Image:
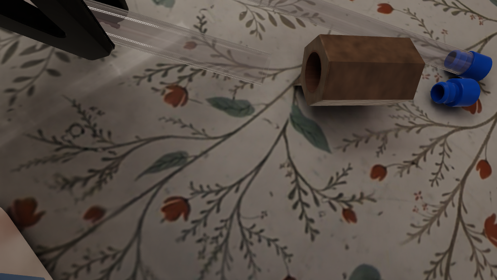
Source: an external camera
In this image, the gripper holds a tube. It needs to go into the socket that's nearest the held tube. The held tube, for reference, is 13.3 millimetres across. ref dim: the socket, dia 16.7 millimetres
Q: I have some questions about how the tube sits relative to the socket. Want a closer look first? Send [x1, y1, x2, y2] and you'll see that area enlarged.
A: [100, 0, 360, 260]
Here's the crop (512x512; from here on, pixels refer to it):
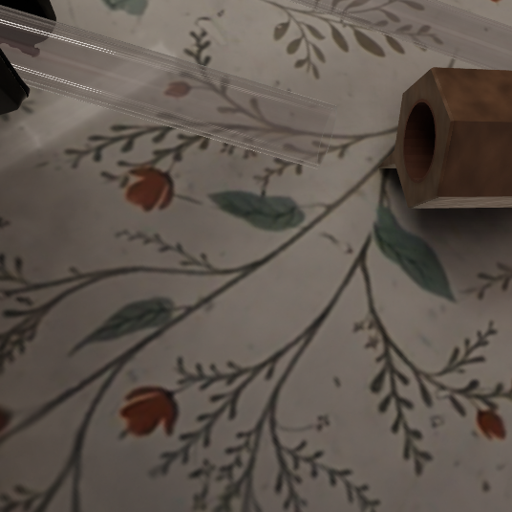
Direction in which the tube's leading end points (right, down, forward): [0.96, 0.24, 0.16]
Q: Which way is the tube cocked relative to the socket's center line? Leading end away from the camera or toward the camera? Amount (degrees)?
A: Toward, 5.8°
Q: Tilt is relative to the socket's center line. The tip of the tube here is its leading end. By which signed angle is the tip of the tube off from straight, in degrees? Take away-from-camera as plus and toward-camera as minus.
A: -5.8°
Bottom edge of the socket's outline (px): (416, 180)
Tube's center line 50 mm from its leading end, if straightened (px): (73, 133)
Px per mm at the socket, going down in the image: 4.7
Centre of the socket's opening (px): (418, 141)
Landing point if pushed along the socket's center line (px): (425, 139)
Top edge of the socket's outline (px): (421, 101)
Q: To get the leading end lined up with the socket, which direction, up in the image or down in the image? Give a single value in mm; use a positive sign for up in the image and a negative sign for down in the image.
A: -1
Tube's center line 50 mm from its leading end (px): (82, 66)
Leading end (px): (326, 137)
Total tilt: 15.9°
